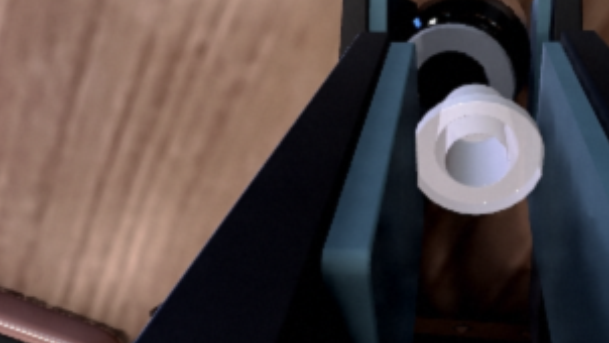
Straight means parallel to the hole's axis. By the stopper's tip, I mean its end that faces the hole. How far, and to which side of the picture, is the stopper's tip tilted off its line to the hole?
8.1° to the left

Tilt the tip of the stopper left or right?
Right

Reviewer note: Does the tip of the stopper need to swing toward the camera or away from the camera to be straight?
The tip needs to swing 7.4° away from the camera.

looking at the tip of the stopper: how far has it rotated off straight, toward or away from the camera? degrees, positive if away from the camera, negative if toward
-7.4°

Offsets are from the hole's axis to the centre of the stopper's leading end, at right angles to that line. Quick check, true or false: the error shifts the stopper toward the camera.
False

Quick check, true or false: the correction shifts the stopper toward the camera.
True

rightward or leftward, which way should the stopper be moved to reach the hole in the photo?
leftward

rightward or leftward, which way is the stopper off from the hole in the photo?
rightward

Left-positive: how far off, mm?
-4.3 mm
